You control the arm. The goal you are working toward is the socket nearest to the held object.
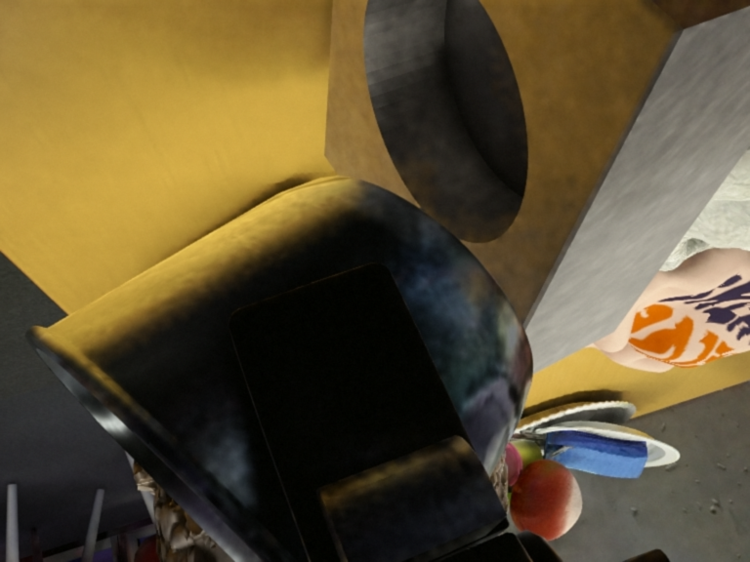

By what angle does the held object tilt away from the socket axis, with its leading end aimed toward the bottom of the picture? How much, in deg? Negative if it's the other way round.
-19.2
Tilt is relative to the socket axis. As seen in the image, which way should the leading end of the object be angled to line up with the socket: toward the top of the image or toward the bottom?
bottom
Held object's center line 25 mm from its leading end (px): (325, 381)
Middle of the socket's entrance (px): (435, 107)
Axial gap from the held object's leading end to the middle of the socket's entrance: 33.8 mm
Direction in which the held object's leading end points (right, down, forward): [0.65, -0.65, 0.39]
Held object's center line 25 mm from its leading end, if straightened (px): (297, 342)
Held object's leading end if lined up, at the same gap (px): (308, 151)
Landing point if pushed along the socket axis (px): (550, 230)
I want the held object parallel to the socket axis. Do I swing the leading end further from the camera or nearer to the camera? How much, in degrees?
6.6 degrees nearer
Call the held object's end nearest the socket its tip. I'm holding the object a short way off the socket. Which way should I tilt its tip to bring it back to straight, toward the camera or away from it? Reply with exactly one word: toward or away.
toward
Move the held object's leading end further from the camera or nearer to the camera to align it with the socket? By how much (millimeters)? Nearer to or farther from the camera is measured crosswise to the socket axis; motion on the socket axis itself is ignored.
27.3 mm further
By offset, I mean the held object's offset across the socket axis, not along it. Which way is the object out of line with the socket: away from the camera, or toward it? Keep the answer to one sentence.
It is out of line toward the camera.
